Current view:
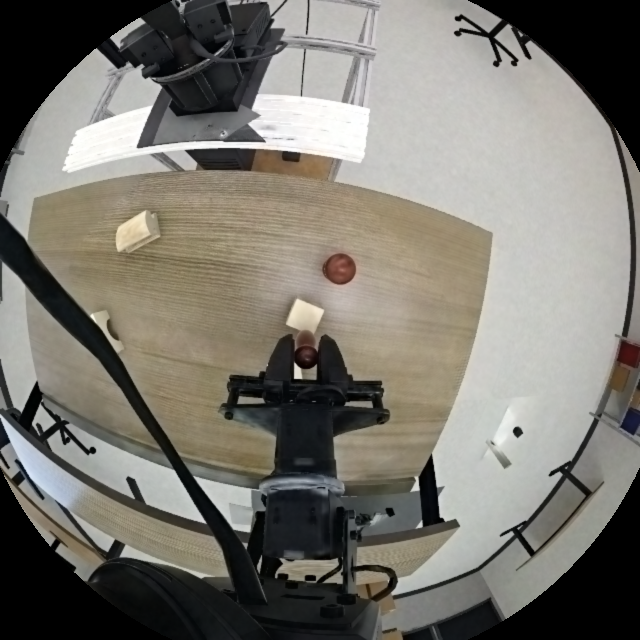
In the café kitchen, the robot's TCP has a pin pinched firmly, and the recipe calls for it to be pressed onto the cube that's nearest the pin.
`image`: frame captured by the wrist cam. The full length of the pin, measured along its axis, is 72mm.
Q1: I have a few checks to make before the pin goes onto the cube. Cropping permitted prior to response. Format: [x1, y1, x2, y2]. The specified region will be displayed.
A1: [260, 300, 370, 410]
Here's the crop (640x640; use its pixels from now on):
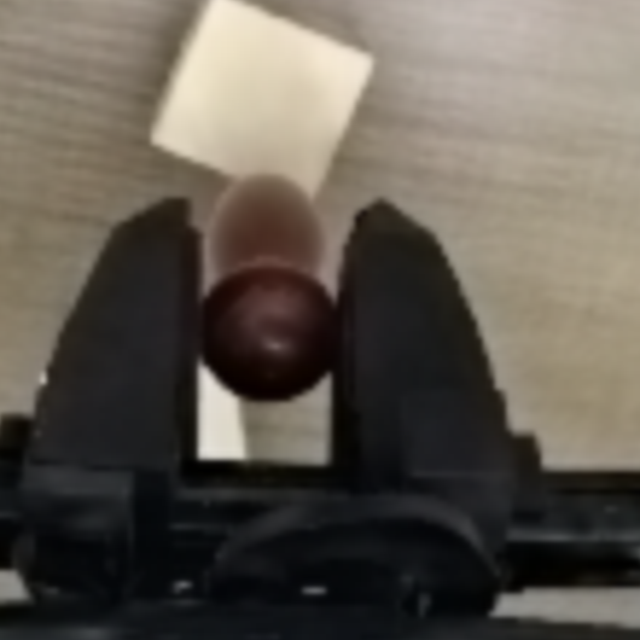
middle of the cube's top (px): [262, 101]
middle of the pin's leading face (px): [265, 219]
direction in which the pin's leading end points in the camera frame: [-0.06, -0.15, 0.99]
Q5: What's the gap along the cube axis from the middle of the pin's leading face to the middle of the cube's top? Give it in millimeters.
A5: Unclear when looking along the axis: roughly 0 to 5 mm. A side view would help.
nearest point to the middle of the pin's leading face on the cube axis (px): [262, 102]
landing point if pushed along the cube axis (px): [265, 217]
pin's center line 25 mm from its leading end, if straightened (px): [268, 263]
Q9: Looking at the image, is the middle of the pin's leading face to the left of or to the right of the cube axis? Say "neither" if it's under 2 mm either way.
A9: neither
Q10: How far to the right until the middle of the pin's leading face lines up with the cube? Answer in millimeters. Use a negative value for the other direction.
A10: 0
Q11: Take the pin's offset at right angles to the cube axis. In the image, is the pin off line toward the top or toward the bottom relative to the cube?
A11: Toward the bottom
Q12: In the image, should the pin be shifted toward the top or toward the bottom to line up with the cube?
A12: Toward the top
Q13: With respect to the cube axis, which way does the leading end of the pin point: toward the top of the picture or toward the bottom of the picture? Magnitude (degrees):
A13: 3 degrees down
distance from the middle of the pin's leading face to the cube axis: 20 mm
